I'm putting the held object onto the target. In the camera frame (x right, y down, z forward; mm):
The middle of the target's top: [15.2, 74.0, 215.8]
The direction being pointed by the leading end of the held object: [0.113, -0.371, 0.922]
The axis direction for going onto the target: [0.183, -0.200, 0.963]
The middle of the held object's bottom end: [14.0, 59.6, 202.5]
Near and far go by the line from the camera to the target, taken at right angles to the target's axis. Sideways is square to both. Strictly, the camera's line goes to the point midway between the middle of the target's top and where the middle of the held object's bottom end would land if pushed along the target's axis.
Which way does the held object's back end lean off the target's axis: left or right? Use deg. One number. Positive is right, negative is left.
+5.7
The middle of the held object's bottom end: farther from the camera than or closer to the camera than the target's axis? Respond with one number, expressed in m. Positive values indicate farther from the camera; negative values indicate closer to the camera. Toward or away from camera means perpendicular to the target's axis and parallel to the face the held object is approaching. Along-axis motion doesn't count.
-0.017
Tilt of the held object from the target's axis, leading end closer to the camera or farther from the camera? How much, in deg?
closer, 9.2 degrees
